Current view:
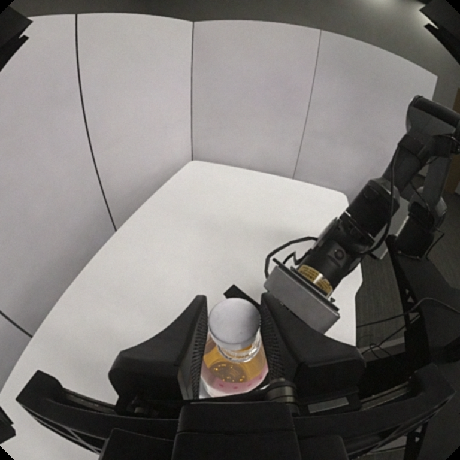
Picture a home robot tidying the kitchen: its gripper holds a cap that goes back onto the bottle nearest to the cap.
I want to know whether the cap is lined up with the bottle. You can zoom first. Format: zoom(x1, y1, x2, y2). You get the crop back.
zoom(180, 270, 280, 370)
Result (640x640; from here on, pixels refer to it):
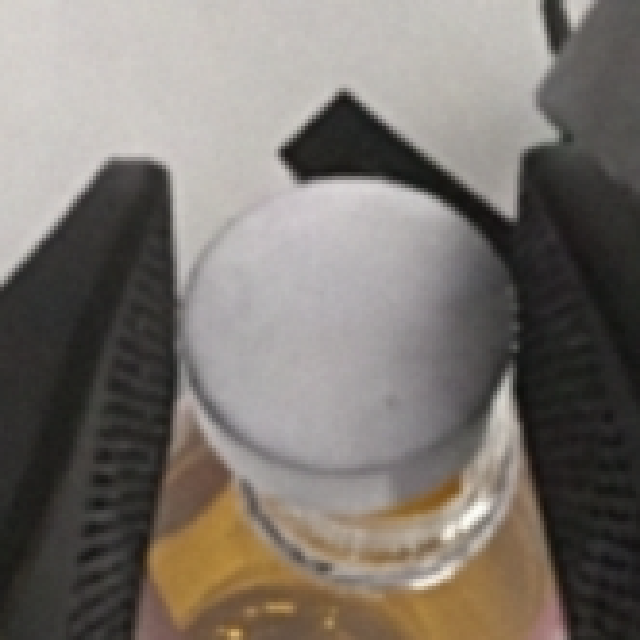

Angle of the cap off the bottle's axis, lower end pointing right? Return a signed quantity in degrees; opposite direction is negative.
+6

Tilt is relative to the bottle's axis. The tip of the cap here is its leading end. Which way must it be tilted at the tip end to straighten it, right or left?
left

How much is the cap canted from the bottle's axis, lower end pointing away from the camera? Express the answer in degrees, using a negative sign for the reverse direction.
0

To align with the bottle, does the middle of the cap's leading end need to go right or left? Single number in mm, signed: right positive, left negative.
+4

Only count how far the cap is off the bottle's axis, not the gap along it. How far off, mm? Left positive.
4 mm

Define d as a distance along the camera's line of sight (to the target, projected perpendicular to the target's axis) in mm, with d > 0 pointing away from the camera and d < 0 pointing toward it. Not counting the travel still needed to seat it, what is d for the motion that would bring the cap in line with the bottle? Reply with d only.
-2

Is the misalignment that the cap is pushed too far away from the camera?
Yes
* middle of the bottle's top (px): (385, 416)
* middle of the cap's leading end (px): (349, 369)
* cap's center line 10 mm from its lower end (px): (347, 326)
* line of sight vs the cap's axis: 23 deg
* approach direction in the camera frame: [-0.06, 0.74, 0.67]
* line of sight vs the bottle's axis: 21 deg
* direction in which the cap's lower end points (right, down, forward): [0.04, 0.76, 0.65]
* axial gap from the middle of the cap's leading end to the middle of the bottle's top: 5 mm
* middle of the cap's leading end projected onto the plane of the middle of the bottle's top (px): (345, 387)
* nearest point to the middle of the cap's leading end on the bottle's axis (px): (390, 399)
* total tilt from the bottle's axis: 6 deg
